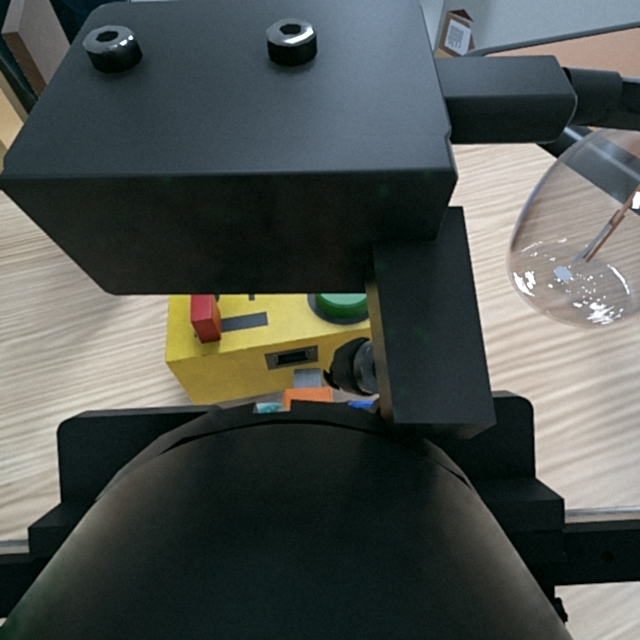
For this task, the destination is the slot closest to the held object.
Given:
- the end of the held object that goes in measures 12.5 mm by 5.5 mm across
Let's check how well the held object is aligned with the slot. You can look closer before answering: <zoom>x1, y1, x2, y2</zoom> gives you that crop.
<zoom>270, 330, 370, 430</zoom>
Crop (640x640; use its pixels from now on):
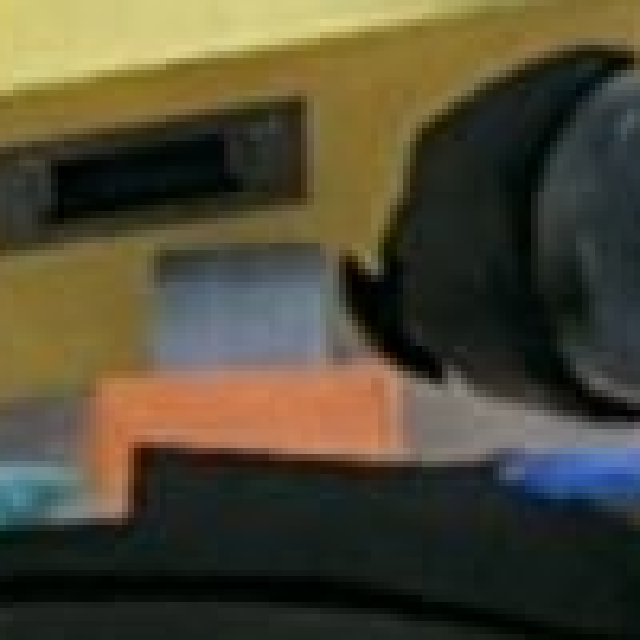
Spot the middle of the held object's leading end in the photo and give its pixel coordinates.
(240, 265)
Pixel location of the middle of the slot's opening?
(142, 178)
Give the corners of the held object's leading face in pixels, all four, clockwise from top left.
(150, 241), (326, 232), (328, 289), (155, 298)
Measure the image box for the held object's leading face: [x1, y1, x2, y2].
[150, 232, 328, 298]
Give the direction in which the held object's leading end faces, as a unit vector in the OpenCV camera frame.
[-0.04, -0.57, 0.82]
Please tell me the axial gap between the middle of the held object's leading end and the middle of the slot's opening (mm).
5.9 mm
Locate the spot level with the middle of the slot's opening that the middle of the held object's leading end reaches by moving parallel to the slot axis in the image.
(226, 195)
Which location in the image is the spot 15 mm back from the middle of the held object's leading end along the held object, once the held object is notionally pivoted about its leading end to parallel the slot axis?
(278, 458)
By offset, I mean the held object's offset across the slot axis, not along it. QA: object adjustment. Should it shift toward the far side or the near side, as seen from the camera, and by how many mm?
Near side, 4.5 mm
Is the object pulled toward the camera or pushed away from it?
pushed
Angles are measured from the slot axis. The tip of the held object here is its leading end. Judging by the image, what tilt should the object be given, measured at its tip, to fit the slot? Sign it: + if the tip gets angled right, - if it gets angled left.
-7°
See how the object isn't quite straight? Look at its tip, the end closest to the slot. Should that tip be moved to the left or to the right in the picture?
Left
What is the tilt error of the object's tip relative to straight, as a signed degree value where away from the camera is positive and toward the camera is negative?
+19°
